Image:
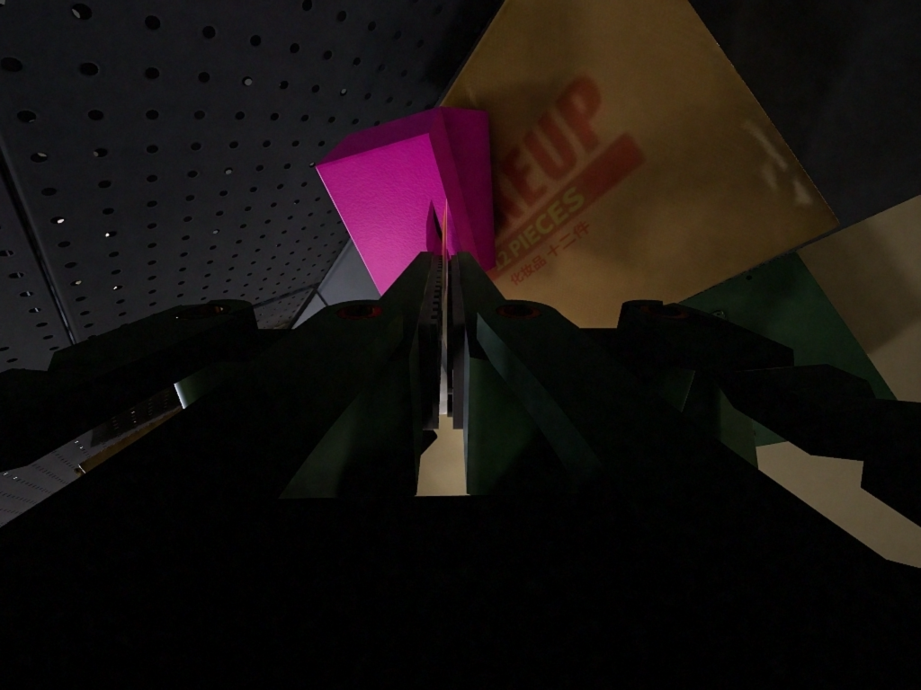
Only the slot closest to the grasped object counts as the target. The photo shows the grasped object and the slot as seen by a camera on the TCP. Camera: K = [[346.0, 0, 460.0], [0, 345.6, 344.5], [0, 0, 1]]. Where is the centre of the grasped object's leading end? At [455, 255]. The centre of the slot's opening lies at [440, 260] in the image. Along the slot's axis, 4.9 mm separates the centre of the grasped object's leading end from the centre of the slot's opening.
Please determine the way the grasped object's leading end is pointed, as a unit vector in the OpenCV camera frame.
[-0.02, -0.76, 0.65]
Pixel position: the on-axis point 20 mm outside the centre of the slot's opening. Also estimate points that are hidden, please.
[436, 286]
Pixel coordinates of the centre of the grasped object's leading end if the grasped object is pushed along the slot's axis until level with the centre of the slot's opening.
[455, 250]
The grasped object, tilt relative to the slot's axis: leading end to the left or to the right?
Left
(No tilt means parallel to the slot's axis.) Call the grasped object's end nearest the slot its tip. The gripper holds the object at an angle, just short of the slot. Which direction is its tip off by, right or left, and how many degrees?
Left, 5 degrees
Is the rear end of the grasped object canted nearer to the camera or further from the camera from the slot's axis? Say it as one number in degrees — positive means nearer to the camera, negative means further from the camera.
-5
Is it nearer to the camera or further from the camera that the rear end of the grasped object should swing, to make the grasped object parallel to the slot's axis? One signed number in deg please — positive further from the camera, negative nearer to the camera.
-5
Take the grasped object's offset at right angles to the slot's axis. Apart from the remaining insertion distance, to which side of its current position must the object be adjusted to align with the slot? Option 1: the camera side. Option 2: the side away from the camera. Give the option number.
2
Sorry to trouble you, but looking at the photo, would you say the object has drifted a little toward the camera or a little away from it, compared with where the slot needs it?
toward
